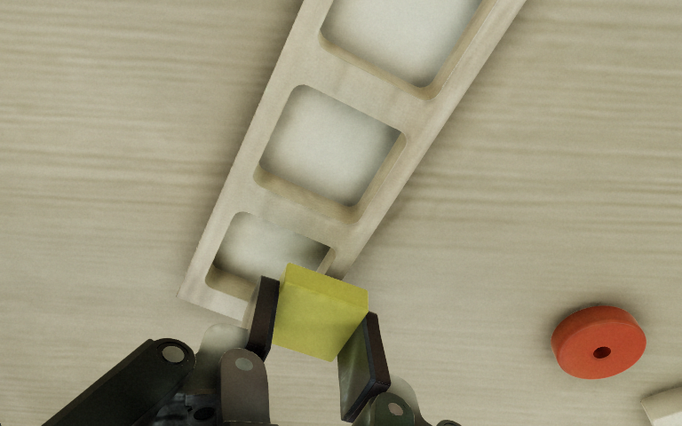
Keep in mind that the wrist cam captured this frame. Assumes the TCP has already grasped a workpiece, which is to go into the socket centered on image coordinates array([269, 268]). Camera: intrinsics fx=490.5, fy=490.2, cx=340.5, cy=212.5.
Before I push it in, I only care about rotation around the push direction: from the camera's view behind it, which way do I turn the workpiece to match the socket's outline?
Clockwise
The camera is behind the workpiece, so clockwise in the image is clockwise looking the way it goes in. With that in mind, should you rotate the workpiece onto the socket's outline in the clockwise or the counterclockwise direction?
Rotate it in the clockwise direction.
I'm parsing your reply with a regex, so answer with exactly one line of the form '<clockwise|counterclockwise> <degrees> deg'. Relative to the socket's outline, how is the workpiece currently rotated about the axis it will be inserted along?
counterclockwise 2 deg
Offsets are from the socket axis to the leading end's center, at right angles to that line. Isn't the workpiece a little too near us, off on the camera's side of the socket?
No
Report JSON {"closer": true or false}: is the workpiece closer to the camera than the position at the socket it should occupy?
{"closer": false}
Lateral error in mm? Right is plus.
18 mm
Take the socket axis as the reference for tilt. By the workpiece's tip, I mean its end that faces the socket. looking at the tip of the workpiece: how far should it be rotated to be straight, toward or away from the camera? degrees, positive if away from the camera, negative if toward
+3°
